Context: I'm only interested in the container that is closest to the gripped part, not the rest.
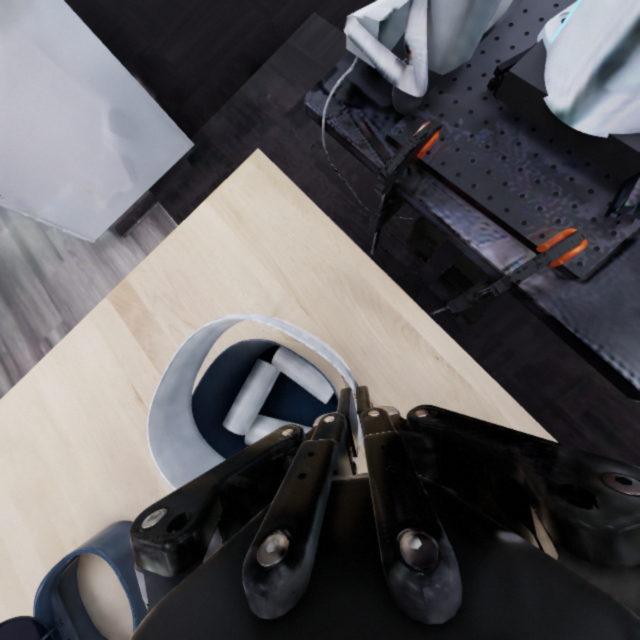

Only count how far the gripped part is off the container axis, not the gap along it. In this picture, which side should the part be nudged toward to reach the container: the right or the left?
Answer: It should be nudged toward the left.

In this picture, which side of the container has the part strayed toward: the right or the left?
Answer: It has strayed toward the right.

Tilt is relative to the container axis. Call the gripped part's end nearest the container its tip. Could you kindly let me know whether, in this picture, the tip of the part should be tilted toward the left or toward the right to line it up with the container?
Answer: The tip should be tilted toward the right.

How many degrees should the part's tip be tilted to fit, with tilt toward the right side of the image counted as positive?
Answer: 3°

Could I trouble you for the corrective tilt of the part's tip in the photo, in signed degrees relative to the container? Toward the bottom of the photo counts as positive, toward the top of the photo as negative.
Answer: +10°

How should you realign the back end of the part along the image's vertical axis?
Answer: Tilt it up

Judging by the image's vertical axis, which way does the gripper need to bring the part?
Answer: Down
